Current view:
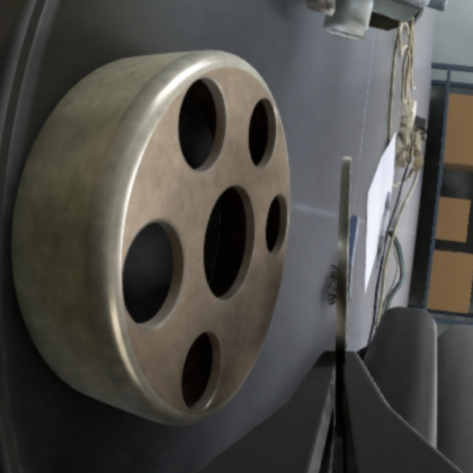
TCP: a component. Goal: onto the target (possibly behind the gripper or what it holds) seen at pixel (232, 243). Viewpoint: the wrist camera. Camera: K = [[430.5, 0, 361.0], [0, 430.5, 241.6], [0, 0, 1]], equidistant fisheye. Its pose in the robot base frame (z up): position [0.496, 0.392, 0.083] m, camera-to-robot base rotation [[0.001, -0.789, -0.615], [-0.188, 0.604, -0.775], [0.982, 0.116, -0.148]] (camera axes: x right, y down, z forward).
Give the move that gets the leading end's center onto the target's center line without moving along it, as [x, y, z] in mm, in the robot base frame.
[29.9, 14.3, 0.0]
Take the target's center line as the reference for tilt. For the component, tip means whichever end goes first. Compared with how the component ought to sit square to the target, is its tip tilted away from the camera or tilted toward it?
Toward it
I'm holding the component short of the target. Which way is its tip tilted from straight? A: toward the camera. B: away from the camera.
A
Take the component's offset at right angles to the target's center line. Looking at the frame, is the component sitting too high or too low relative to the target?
Too low
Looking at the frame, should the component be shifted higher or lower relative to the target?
Higher
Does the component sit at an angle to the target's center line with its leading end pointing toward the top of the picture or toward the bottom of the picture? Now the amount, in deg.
Down, 6 degrees
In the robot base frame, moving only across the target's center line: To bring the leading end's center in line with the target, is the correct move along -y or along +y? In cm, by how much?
+y, 1.43 cm
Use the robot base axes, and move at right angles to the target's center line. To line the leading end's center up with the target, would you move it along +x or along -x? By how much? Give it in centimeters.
+x, 2.99 cm
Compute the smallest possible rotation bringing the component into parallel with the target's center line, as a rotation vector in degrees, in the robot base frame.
[-11, 2, 0]
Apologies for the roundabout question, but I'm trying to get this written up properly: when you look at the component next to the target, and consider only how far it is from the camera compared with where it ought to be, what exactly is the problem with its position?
It's too far from the camera
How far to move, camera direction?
31.0 mm toward the camera.
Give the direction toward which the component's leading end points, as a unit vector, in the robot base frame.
[0.04, 0.19, -0.98]
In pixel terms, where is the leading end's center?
(340, 297)
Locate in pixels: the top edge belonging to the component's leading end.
(343, 162)
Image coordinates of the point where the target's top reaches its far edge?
(287, 257)
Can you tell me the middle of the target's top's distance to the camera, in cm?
12.1 cm
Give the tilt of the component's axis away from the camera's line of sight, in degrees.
89 degrees
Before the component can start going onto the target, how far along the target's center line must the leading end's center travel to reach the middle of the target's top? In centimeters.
2.63 cm
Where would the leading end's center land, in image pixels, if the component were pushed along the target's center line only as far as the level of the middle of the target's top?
(265, 286)
